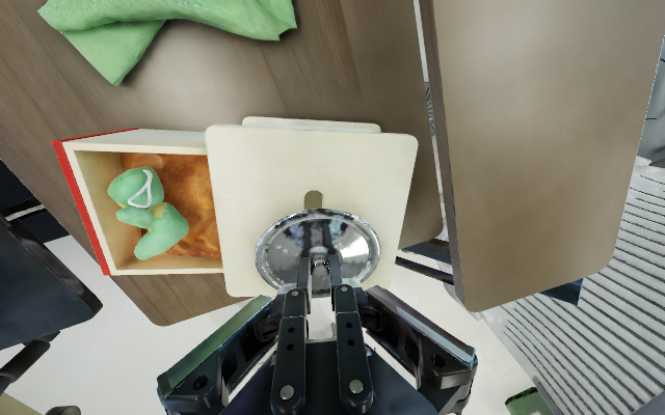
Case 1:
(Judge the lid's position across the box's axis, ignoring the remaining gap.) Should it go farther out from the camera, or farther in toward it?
Farther in toward the camera, 22.5 mm.
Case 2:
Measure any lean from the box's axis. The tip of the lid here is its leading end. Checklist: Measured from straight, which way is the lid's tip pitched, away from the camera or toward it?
The tip is pitched 11.6° toward the camera.
